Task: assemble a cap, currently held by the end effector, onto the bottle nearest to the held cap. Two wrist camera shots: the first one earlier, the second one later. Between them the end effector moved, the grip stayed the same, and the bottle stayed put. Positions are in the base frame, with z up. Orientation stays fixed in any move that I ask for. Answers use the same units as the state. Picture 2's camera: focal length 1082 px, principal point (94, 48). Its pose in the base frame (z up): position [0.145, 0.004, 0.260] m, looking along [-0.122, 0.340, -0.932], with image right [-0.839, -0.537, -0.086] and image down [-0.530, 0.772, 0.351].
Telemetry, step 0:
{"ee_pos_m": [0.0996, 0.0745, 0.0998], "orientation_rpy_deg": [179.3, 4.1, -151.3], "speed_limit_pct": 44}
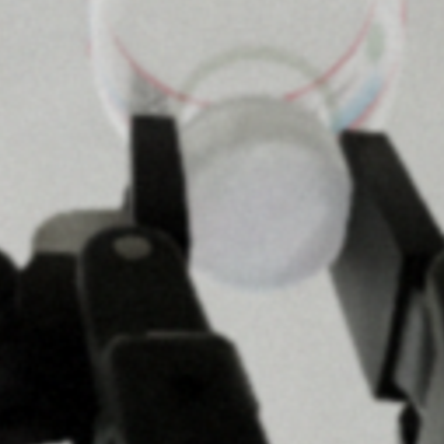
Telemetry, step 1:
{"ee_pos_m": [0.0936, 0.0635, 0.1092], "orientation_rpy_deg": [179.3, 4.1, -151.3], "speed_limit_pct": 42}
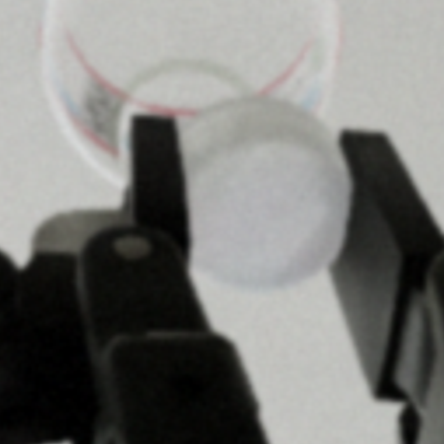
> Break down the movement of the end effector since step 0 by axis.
[-0.0060, -0.0110, 0.0094]

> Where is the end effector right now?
[0.0936, 0.0635, 0.1092]
